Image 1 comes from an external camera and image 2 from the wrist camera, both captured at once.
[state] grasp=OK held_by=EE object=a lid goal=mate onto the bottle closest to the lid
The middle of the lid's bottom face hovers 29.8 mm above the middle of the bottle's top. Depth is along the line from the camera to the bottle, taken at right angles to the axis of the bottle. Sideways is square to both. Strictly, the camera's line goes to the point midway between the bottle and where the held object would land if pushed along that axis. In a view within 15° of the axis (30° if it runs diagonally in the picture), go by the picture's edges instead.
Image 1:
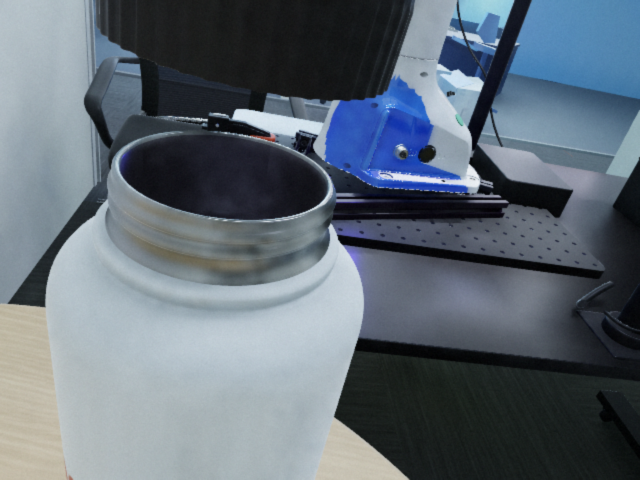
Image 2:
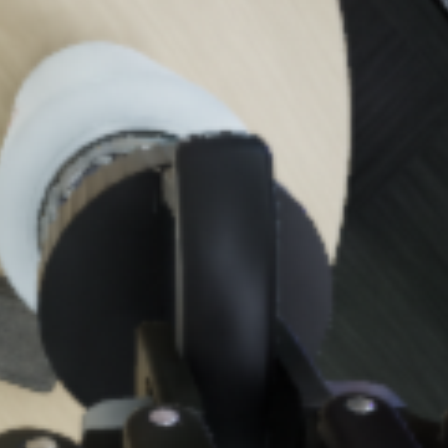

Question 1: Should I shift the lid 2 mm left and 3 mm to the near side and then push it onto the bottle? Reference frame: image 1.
No. Swing the lid's rear end 2° left, pivoting on its leading end. Then make that move, and guide it straight on.
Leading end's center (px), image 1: [251, 50]
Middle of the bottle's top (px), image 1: [229, 168]
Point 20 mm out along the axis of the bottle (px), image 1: [236, 92]
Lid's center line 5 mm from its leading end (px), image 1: [255, 28]
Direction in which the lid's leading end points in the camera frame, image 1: [-0.23, 0.83, 0.51]
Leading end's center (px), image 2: [175, 277]
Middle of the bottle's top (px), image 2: [146, 246]
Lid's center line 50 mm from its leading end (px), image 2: [213, 369]
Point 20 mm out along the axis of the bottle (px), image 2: [154, 268]
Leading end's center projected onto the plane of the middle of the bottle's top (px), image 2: [160, 243]
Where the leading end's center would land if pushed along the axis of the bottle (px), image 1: [238, 164]
